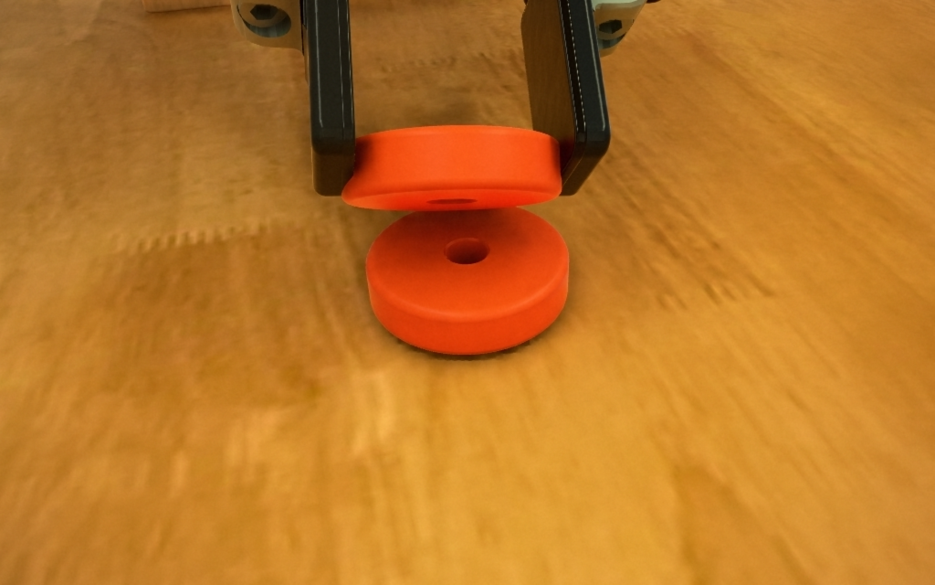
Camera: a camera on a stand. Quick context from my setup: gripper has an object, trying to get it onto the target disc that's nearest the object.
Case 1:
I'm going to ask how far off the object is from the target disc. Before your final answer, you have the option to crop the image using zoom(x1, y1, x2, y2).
zoom(320, 0, 780, 460)
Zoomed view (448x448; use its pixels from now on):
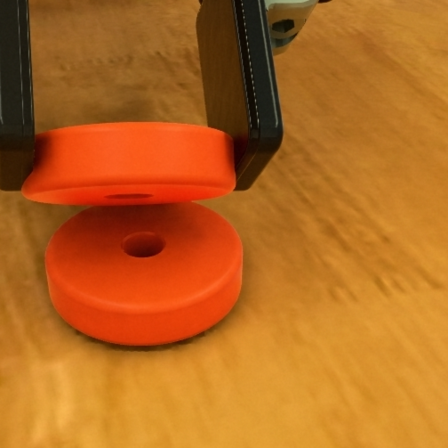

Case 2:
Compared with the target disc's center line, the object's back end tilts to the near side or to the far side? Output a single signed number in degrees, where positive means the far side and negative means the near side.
36.9

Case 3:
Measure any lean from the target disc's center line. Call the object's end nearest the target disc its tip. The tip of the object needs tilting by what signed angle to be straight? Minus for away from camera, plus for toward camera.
-36.9°
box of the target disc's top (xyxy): [46, 193, 242, 306]
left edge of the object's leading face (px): (22, 199)
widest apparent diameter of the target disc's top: 198 px
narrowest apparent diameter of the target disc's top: 113 px

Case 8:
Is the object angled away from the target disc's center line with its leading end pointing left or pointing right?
left

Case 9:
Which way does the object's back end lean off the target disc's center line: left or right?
right
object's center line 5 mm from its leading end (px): (127, 167)
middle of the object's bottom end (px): (128, 196)
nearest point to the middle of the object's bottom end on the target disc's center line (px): (140, 186)
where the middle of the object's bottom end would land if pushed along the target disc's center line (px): (132, 254)
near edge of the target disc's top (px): (147, 307)

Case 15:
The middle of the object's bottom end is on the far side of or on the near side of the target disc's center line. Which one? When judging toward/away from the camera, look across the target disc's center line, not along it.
near side

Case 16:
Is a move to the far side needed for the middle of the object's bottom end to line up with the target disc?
yes
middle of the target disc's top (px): (143, 244)
